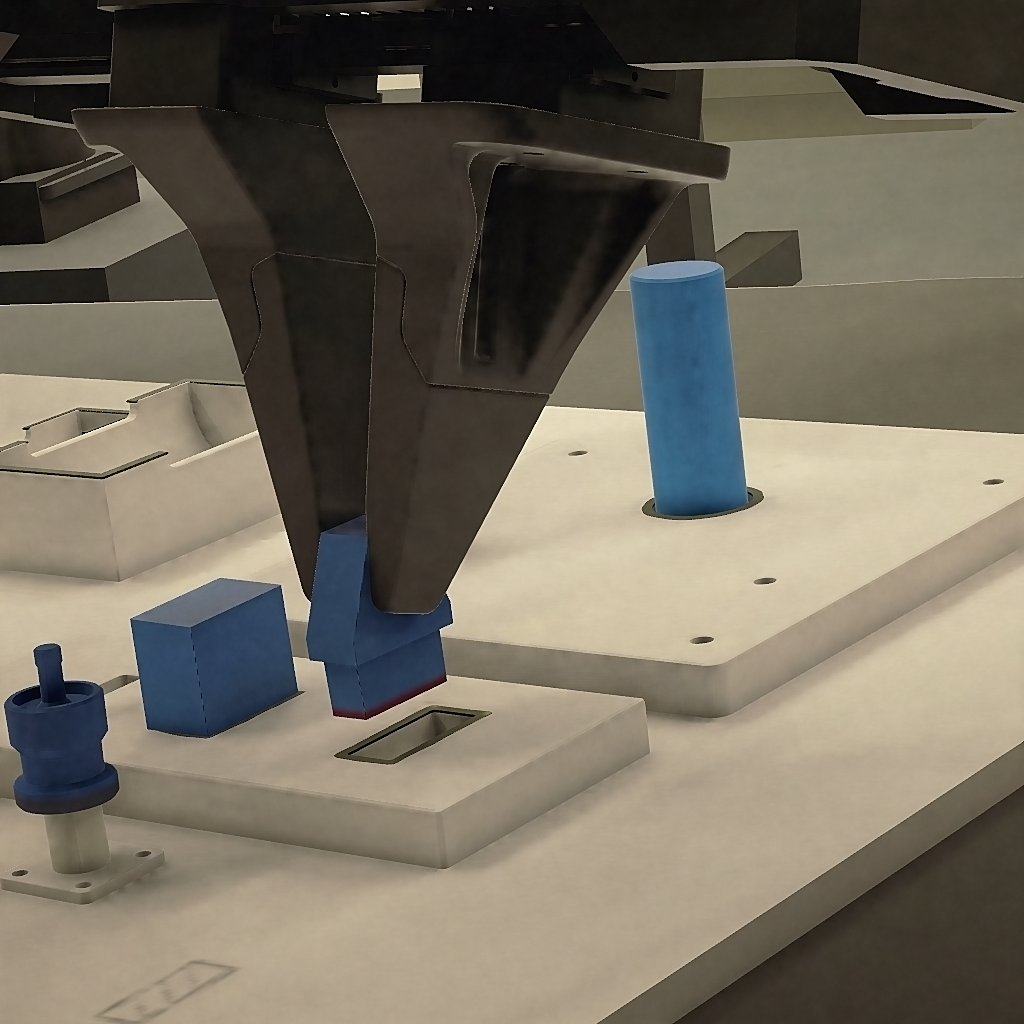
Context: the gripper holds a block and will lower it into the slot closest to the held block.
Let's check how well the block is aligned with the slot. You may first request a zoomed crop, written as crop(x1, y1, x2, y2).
crop(200, 450, 540, 790)
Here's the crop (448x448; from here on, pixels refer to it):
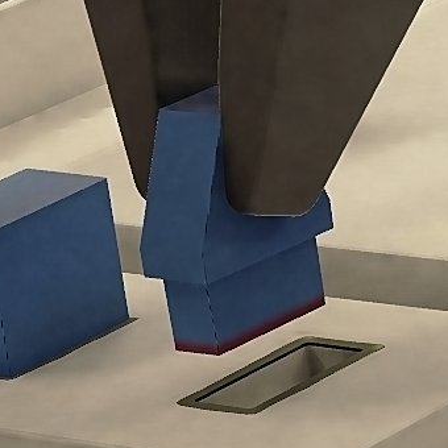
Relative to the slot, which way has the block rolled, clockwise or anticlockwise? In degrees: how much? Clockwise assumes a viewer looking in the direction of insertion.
clockwise, 1°
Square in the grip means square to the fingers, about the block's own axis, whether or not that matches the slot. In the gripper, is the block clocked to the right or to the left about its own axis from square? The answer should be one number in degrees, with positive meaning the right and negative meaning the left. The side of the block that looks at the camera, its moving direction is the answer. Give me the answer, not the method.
0
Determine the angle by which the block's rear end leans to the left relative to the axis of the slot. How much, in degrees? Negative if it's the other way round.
1
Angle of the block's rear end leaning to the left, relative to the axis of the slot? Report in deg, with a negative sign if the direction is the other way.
1
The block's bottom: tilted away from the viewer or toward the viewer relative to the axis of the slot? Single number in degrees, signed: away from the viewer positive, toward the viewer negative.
-1
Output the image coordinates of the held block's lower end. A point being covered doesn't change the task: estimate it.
(250, 328)
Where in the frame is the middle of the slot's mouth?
(279, 374)
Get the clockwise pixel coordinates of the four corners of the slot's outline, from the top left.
(190, 401), (306, 341), (366, 349), (250, 409)
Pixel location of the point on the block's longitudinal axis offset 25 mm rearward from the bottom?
(218, 111)
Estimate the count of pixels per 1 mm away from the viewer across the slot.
2.8
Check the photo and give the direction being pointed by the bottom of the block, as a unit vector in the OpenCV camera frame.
[0.13, 0.96, 0.24]
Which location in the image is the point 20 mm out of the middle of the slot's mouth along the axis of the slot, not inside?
(256, 203)
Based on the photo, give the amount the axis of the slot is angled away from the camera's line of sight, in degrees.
72°
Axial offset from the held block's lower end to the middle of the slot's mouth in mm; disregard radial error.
6.1 mm
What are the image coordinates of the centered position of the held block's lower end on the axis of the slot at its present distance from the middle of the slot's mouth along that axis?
(272, 323)
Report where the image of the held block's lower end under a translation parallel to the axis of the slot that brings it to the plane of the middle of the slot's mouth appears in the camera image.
(257, 379)
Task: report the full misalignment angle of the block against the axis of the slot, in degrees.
1°
